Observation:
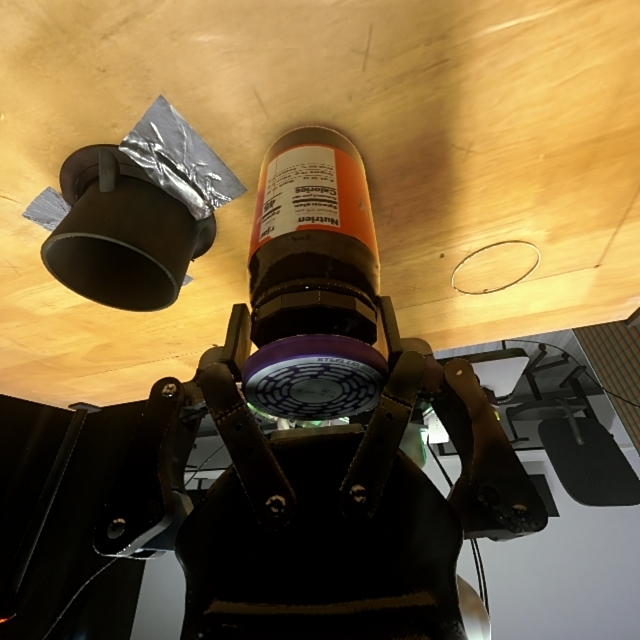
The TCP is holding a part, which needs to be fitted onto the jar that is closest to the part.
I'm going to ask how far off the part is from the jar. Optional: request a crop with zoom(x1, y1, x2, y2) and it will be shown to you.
zoom(180, 220, 430, 470)
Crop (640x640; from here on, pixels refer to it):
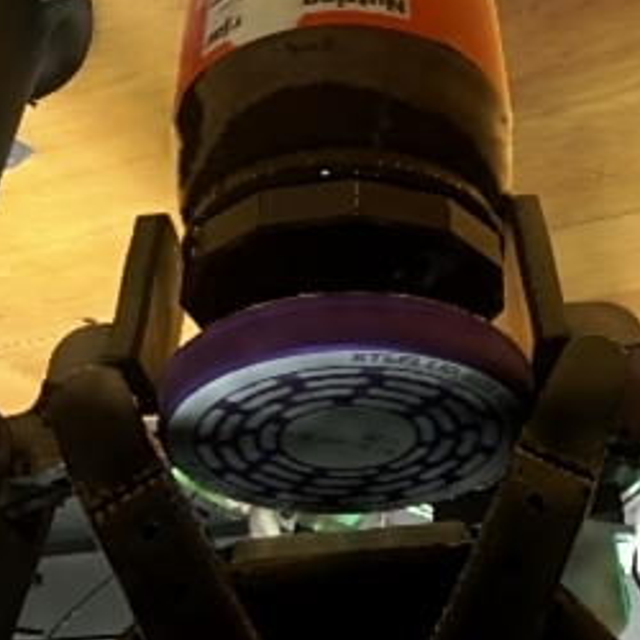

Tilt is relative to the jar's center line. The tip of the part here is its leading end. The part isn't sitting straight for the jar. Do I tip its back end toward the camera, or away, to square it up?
Away

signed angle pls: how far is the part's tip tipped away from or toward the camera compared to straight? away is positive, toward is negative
+8°

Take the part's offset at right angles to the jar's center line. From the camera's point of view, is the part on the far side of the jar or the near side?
The far side

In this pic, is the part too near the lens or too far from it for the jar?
Too far
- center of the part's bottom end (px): (347, 401)
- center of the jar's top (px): (344, 307)
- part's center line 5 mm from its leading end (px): (347, 426)
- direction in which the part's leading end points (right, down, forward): [-0.04, -0.77, 0.64]
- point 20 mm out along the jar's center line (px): (345, 410)
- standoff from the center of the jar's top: 16.0 mm
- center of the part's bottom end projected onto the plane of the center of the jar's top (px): (346, 322)
